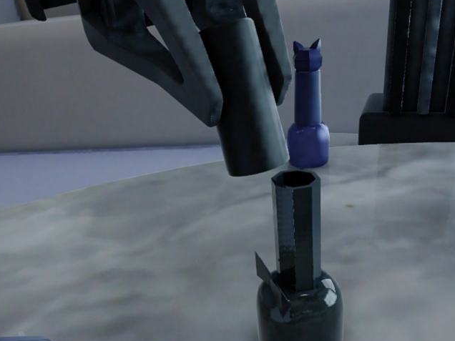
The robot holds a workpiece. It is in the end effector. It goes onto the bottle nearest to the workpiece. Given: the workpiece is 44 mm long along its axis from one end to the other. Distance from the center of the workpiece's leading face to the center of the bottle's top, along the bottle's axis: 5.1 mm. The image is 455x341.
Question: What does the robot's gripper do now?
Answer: Tilt the workpiece's rear end 10.9° right and 9.5° towards the camera, pivoting on its leading end. Move the workpiece 11.7 mm right. Then slide it straight on.
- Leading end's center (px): (258, 165)
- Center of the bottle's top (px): (295, 178)
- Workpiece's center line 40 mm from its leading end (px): (226, 40)
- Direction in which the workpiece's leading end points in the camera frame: [0.27, 0.93, 0.25]
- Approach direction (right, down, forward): [0.10, 0.89, 0.44]
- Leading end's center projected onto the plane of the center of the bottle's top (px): (259, 180)
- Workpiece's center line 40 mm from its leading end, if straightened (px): (249, 36)
